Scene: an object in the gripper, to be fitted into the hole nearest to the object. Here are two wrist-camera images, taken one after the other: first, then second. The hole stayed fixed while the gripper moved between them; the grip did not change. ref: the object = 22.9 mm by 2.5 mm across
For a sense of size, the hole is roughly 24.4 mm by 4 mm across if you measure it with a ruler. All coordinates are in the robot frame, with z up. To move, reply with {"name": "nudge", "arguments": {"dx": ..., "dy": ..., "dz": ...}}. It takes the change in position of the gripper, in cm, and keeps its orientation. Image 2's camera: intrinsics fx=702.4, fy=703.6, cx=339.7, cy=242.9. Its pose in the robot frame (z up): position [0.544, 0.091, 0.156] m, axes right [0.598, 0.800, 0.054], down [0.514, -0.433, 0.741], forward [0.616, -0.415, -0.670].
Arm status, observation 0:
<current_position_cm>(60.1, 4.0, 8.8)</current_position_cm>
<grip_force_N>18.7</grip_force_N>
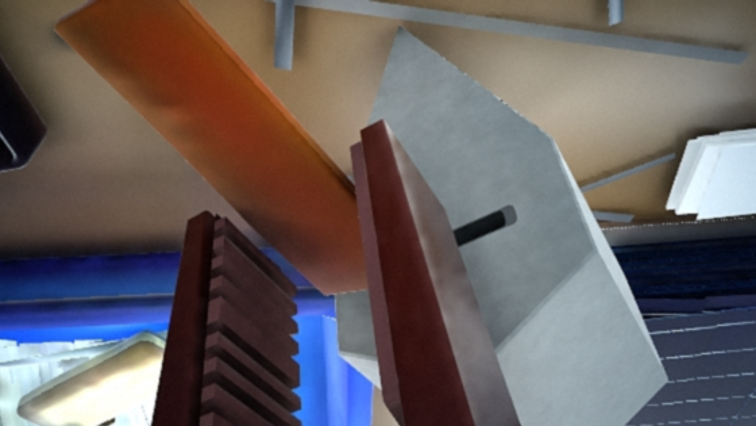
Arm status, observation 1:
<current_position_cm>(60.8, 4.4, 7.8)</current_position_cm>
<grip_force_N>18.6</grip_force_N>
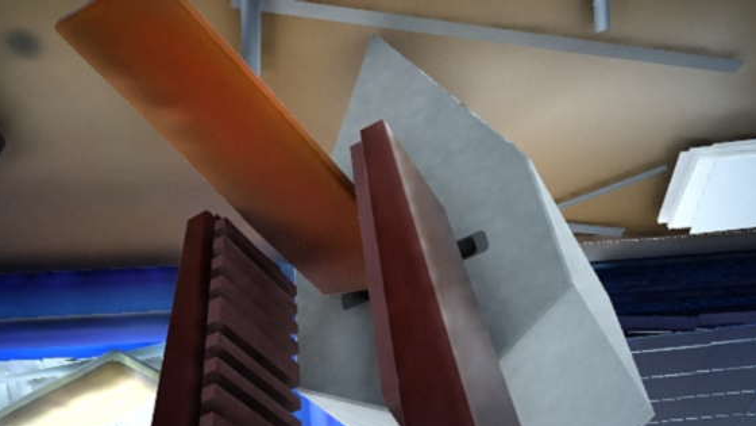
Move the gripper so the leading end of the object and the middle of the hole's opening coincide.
{"name": "nudge", "arguments": {"dx": 0.2, "dy": 0.6, "dz": -0.1}}

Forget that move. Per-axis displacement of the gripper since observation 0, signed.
(0.7, 0.4, -1.0)

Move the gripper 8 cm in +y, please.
{"name": "nudge", "arguments": {"dx": 0.0, "dy": 8.0, "dz": 0.0}}
